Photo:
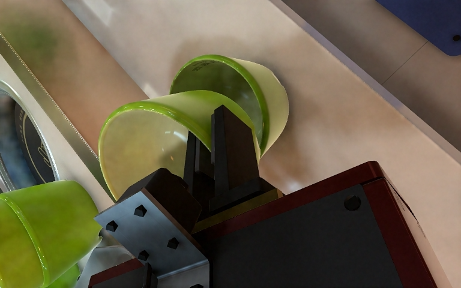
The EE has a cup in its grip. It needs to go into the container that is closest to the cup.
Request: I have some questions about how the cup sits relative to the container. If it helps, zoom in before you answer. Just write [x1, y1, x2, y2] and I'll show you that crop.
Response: [110, 40, 350, 280]
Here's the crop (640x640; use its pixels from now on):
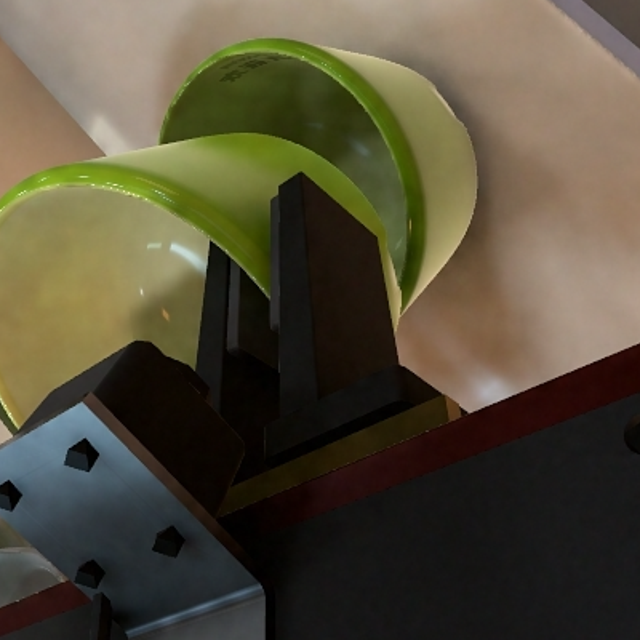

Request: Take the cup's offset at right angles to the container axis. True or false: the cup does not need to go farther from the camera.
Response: False

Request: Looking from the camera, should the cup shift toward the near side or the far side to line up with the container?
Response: Far side

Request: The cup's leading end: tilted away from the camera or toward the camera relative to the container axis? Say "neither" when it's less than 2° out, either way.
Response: away

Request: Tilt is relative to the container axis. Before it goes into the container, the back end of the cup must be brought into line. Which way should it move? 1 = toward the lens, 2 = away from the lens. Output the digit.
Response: 2

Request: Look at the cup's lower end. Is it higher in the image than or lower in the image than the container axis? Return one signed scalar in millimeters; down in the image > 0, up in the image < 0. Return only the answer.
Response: 17.5

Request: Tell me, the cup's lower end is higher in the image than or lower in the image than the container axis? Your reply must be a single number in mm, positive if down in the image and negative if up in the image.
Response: 17.5

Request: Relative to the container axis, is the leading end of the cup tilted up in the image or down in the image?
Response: up

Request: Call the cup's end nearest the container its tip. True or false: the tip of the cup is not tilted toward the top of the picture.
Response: False

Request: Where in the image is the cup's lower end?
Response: (268, 270)

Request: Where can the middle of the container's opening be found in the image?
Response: (269, 212)

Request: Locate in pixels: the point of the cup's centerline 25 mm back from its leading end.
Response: (227, 306)

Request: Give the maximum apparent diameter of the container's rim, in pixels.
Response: 311

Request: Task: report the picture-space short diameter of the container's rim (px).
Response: 237

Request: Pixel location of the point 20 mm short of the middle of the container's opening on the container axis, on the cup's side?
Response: (229, 226)

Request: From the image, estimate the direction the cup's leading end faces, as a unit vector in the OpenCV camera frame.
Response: [0.42, -0.42, 0.81]

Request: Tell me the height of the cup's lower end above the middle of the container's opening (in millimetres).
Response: 13.1

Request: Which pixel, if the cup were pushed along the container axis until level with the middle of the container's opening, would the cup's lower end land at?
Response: (292, 260)

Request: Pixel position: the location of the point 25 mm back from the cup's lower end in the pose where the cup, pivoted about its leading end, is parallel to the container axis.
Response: (216, 294)

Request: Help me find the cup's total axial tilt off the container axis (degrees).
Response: 11.0
